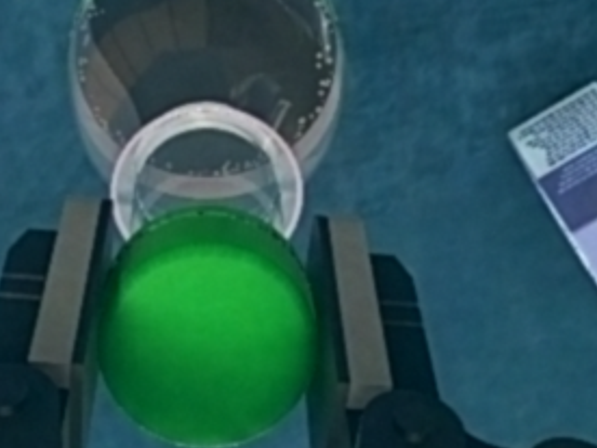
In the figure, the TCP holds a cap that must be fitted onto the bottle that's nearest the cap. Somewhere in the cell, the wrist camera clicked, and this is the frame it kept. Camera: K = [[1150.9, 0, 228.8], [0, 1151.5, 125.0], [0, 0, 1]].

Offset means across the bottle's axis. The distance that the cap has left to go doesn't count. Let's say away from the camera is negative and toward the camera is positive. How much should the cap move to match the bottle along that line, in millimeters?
+1.8 mm
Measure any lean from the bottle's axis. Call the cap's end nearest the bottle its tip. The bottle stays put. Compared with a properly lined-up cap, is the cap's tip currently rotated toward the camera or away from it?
The tip is rotated 8.7° away from the camera.
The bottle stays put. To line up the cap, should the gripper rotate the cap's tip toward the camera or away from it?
Rotate the tip 8.7° toward the camera.
